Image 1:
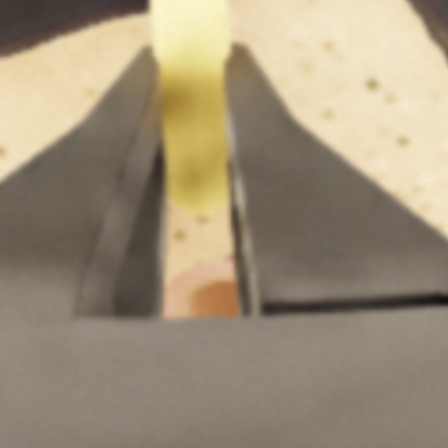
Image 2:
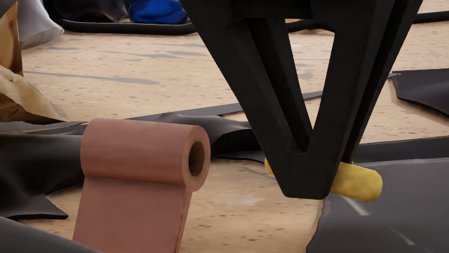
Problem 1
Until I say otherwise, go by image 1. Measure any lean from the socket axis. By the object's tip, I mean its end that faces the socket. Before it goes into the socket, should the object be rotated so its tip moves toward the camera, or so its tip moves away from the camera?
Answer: It should be rotated so its tip moves away from the camera.
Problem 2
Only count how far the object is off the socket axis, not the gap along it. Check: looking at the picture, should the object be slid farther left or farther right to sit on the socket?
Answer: Farther right
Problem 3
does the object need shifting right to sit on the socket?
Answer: yes
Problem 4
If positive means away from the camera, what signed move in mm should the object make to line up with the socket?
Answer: +2 mm
